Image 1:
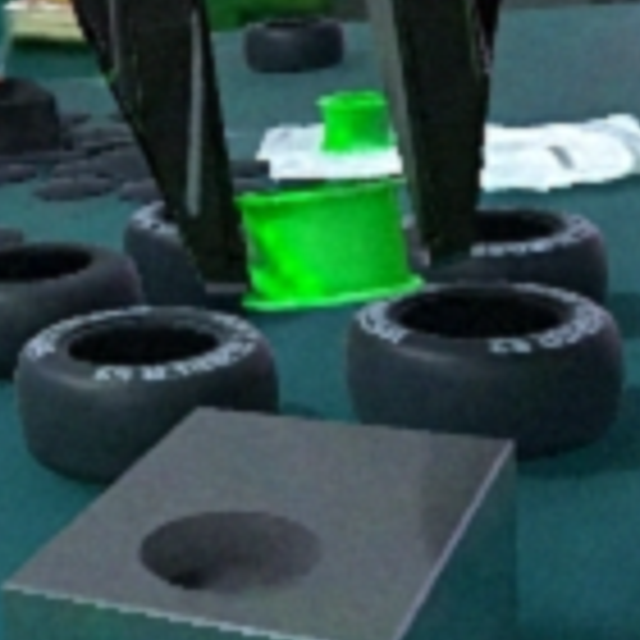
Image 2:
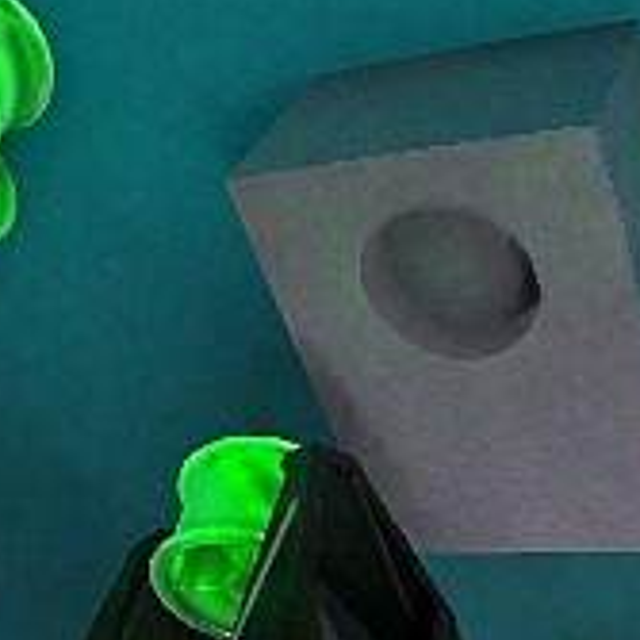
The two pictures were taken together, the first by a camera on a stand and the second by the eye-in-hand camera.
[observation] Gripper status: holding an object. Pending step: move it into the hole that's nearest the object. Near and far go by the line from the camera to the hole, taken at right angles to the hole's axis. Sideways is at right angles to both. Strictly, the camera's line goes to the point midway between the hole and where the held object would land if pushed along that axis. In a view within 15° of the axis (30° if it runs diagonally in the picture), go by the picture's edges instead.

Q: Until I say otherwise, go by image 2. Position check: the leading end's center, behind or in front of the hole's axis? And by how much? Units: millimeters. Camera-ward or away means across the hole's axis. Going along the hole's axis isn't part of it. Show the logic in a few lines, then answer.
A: Image 2: leading end at (273, 500), hole at (448, 283)
Image 1: leading end at (331, 294), hole at (229, 549)
Let g be the gap along the axis, d the offset away from image 2's camera, and s the offset to the right in image 2
s ≈ -5.5 mm
In image 2 it looks 28.4 mm out along the axis: 0.61 g + 0.79 d + 0.02 s = 28.4
In image 1 it looks 28.0 mm out along the axis: 0.9 g + 0.19 d + 0.39 s = 28.0
Solving: g = 30.9 mm, d = 12.2 mm
=> 12.2 mm behind
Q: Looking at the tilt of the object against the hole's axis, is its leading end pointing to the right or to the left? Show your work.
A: Leading end at (273, 500)
10 mm back along its center line: (253, 576)
If it were straight, that would be at (235, 567)
The difference has a component of 20.0 px to the right
At about 10.0 px/mm, that's 20.0 / 10.0 = 2.0 mm
Its tail end leans asin(2.0 / 10) = 12° that way, so its leading end points to the left
=> Left
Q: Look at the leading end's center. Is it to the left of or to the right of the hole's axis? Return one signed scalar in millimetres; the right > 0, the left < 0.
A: -5.5
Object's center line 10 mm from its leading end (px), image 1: (319, 208)
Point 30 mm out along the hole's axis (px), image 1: (213, 309)
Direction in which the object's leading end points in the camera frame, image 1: [0.14, 0.99, 0.00]
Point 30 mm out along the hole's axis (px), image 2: (362, 450)
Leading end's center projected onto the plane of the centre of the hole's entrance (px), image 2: (369, 330)
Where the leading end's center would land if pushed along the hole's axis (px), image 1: (344, 544)
